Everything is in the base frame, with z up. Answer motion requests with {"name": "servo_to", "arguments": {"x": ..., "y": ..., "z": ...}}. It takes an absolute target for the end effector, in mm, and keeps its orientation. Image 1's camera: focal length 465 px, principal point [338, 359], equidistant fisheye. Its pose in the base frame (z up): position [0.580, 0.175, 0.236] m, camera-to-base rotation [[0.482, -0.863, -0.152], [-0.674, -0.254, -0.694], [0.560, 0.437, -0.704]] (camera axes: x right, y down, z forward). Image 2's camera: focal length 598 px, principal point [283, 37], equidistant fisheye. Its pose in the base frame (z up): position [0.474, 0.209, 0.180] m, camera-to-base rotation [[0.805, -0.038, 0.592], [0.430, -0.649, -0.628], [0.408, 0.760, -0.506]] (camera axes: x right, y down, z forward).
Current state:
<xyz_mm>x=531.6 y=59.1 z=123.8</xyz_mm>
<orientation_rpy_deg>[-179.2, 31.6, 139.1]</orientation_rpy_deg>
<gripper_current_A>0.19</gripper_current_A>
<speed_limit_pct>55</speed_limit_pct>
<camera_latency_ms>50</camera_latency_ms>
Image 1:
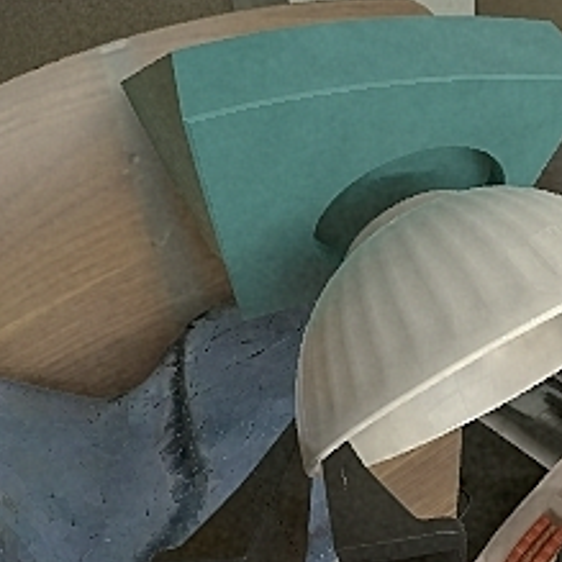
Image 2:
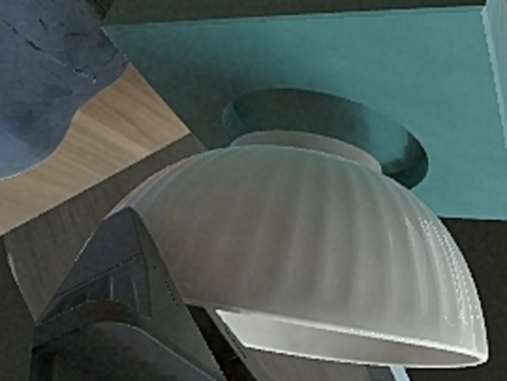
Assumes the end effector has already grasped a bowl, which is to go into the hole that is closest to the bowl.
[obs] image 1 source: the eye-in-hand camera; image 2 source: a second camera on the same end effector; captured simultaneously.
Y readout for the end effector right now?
59.1

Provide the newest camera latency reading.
50 ms
